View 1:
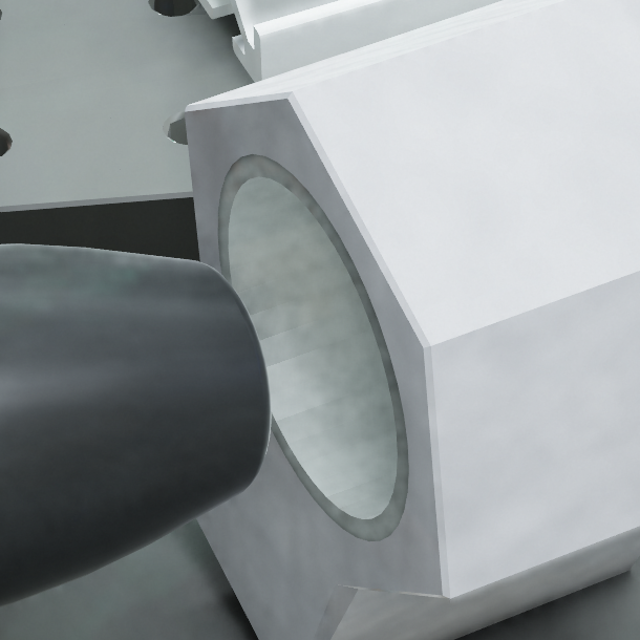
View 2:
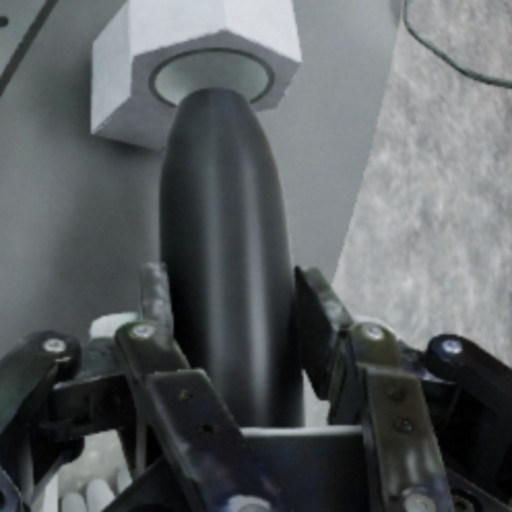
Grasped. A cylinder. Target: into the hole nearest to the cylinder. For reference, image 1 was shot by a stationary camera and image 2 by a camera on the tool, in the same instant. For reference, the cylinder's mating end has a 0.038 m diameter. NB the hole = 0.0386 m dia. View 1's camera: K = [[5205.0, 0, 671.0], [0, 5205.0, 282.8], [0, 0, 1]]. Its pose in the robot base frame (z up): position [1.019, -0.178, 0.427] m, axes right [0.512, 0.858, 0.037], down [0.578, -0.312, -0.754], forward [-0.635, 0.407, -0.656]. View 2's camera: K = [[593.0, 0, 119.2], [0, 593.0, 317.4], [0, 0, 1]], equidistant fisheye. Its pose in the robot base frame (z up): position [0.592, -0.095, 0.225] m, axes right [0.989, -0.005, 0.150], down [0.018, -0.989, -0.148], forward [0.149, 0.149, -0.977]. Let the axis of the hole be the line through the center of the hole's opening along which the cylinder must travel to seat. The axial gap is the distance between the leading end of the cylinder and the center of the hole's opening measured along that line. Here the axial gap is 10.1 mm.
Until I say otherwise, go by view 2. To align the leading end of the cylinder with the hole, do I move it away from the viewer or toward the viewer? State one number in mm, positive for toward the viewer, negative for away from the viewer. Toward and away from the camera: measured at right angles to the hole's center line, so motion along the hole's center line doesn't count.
-0.4
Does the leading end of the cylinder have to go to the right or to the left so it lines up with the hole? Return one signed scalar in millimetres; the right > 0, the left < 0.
0.2
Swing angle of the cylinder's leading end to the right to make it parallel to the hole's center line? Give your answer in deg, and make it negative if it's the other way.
1
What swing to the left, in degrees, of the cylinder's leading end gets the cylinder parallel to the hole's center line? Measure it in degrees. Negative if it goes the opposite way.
-1
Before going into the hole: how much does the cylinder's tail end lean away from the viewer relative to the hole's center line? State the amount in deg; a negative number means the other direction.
-9
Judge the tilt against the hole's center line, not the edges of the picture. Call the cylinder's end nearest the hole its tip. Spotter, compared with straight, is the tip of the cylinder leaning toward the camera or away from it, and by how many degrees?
Away from the camera, 9°
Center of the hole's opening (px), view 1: (310, 348)
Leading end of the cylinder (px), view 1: (225, 375)
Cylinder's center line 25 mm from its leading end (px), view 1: (8, 418)
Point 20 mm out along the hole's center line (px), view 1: (142, 409)
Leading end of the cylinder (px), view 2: (213, 107)
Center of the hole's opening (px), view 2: (211, 82)
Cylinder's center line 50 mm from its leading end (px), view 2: (224, 241)
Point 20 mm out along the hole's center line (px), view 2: (215, 134)
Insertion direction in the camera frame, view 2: [0.00, -0.99, 0.15]
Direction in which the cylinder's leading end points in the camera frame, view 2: [0.00, -0.95, 0.31]
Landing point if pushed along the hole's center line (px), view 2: (211, 82)
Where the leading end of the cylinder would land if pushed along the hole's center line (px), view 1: (309, 345)
